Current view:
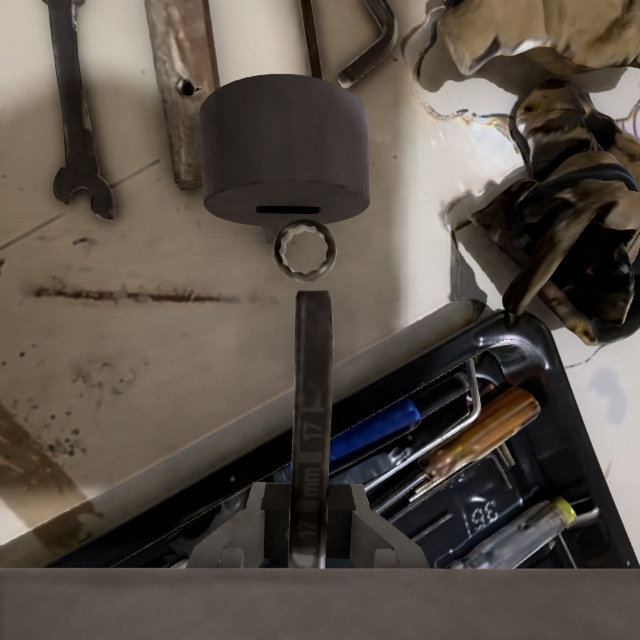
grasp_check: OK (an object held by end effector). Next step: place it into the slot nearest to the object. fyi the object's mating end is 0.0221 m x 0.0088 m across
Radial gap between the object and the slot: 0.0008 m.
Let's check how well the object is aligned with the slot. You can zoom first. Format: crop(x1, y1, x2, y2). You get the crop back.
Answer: crop(160, 180, 490, 510)
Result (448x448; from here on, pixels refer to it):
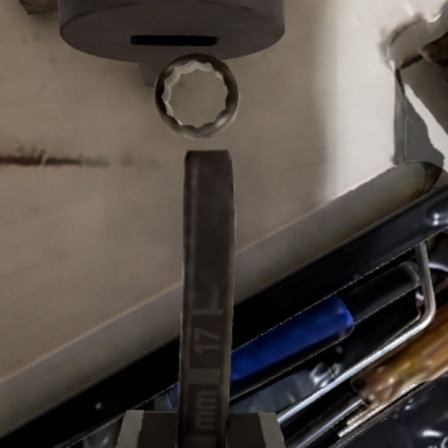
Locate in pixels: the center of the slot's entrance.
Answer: (174, 40)
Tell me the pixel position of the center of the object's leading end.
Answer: (197, 54)
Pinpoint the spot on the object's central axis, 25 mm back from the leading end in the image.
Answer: (195, 150)
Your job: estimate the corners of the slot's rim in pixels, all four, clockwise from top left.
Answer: (130, 34), (221, 36), (214, 46), (130, 45)
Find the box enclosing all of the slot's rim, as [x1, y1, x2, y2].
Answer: [130, 34, 221, 46]
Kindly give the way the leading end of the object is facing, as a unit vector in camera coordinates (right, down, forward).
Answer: [0.03, -1.00, -0.05]
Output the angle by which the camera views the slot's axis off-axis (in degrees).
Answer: 75
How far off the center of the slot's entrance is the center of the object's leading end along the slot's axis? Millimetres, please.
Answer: 4.8 mm
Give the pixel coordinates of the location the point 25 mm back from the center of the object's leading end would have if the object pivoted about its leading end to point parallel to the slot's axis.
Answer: (201, 150)
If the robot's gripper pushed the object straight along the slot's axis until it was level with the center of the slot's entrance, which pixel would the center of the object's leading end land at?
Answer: (197, 35)
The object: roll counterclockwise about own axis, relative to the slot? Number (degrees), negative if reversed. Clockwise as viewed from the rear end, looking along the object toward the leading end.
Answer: 16
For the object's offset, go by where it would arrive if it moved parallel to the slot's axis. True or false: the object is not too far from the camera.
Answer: True
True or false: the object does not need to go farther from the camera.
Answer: False
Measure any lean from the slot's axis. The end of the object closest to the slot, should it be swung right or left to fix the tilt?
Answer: It should be swung left.
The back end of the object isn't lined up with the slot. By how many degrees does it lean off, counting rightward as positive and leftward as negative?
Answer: -4°
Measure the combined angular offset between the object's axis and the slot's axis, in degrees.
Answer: 4
